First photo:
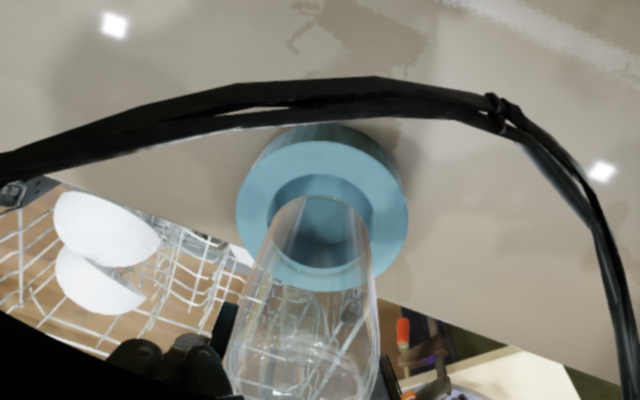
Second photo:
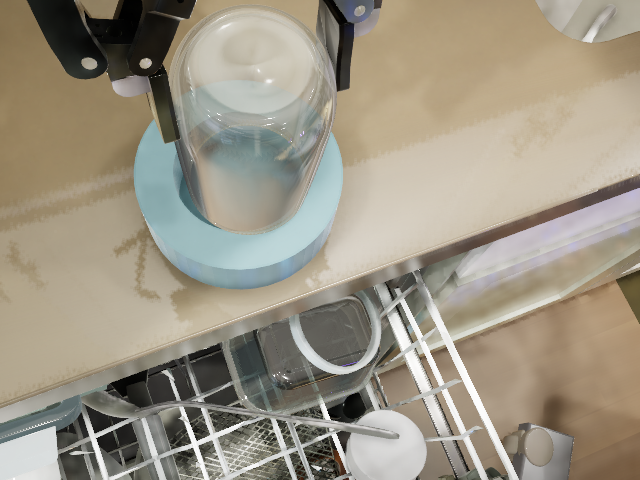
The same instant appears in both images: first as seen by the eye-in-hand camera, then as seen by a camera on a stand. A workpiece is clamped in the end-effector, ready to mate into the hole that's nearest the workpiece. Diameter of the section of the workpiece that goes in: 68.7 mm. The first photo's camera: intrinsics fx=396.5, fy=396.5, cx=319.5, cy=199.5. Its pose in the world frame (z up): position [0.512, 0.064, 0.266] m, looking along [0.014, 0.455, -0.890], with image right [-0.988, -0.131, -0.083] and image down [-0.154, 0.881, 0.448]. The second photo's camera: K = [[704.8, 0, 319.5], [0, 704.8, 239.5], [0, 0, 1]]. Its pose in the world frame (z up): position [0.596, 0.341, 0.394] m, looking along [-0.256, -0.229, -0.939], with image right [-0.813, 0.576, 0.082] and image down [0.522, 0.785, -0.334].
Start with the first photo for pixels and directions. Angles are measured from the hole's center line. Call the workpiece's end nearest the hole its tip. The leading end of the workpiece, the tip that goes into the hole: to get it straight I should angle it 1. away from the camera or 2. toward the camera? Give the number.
1

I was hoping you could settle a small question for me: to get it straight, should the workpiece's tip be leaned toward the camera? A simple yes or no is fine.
No

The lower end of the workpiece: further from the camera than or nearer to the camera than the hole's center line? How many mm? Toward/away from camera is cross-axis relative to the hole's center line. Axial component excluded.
further, 8 mm

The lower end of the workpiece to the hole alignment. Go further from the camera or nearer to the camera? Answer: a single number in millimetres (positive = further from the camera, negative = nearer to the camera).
-8
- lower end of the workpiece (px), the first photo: (319, 237)
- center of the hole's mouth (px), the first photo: (320, 224)
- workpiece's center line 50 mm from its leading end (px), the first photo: (311, 289)
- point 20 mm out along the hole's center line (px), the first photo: (317, 240)
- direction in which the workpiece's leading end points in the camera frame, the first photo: [0.08, -0.49, 0.87]
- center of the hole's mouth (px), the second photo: (239, 169)
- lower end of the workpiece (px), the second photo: (248, 177)
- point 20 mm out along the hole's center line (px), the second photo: (238, 153)
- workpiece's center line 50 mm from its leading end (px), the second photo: (250, 137)
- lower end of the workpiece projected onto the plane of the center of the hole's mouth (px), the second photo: (248, 180)
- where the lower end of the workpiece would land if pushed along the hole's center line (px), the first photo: (319, 234)
